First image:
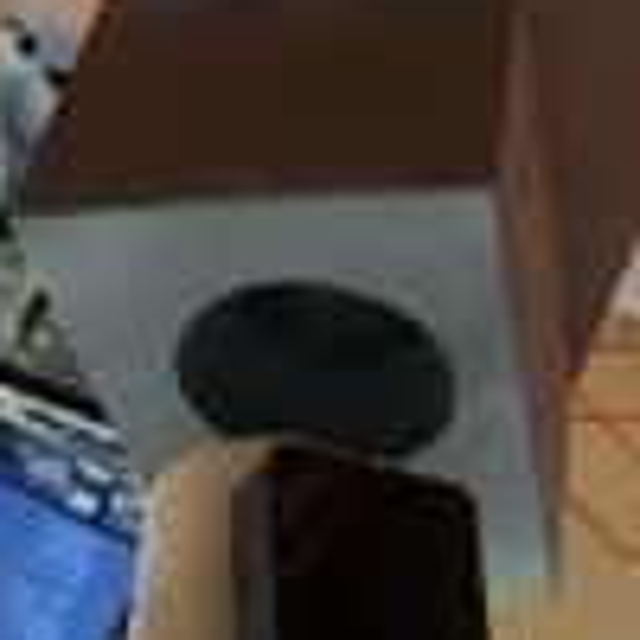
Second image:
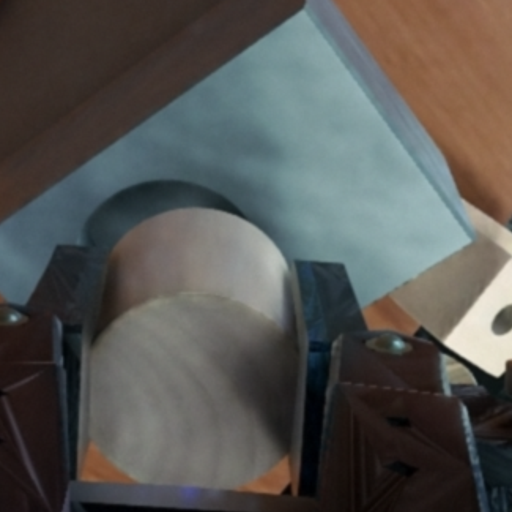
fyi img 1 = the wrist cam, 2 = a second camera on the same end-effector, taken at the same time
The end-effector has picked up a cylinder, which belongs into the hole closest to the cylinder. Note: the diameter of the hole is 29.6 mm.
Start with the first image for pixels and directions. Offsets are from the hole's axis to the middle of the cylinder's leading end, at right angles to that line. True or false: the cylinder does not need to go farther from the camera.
True
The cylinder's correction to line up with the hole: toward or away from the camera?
Toward
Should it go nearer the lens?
Yes
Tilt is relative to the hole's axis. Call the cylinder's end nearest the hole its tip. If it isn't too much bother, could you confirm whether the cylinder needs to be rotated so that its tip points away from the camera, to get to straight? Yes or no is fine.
Yes
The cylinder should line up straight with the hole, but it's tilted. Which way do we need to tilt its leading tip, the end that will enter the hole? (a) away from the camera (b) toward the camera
a
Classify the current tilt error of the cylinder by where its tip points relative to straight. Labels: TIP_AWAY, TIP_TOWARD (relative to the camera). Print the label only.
TIP_TOWARD
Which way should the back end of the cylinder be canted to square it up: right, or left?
It should be canted left.
